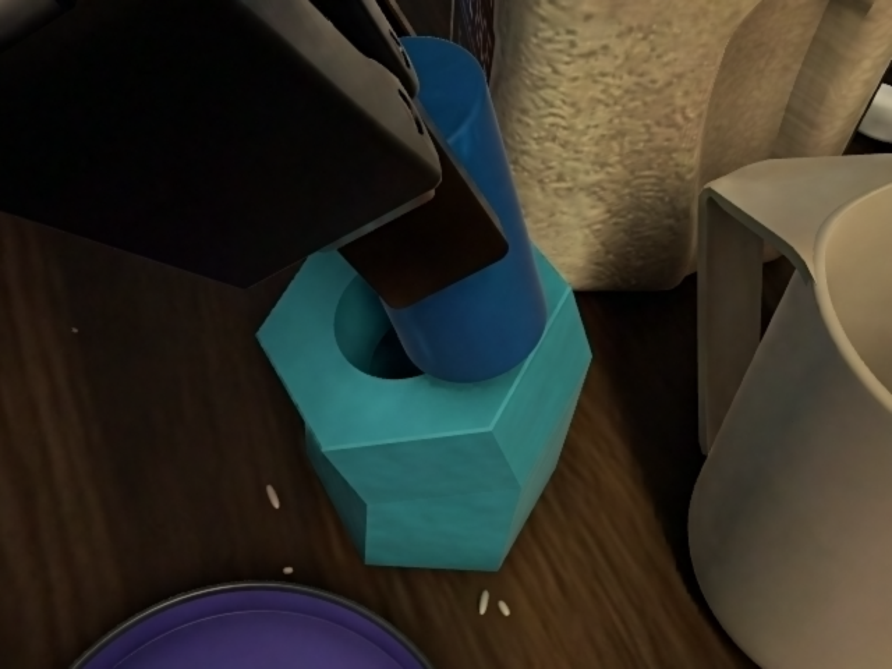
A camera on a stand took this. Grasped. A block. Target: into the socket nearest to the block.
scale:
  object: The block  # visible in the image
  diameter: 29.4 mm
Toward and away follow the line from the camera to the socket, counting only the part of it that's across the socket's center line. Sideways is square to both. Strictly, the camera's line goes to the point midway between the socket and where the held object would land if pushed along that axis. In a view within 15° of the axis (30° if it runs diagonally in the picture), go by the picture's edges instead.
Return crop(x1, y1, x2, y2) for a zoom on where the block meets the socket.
crop(130, 90, 670, 630)
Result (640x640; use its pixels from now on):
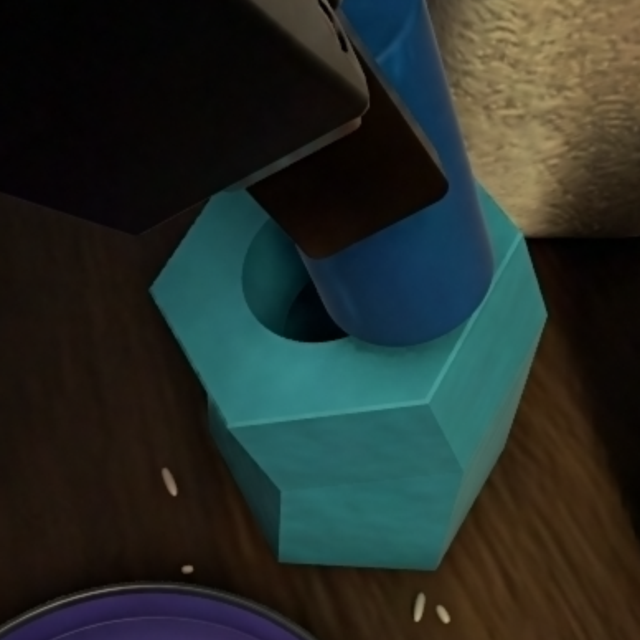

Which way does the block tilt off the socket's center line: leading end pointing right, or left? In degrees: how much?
Left, 3 degrees

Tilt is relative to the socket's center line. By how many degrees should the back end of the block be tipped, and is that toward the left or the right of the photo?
3°, toward the left.

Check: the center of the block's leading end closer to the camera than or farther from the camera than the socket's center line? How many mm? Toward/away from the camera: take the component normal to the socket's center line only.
Closer, 12.6 mm

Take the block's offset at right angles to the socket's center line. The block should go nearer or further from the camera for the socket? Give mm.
Further, 12.6 mm.

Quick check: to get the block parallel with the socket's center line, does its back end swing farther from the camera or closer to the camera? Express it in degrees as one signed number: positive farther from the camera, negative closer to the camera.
-3

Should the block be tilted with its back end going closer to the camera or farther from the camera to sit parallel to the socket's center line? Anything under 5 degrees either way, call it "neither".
neither

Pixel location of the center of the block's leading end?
(407, 274)

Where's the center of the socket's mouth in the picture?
(328, 261)

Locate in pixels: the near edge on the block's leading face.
(442, 339)

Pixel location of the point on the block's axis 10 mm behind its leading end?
(394, 238)

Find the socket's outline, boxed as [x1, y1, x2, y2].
[242, 185, 417, 342]

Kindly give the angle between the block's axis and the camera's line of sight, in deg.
38 degrees

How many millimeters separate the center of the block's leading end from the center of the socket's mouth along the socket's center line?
3.6 mm

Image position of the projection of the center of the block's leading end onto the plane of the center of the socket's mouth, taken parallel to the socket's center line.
(413, 285)

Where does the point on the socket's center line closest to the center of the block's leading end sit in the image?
(322, 250)
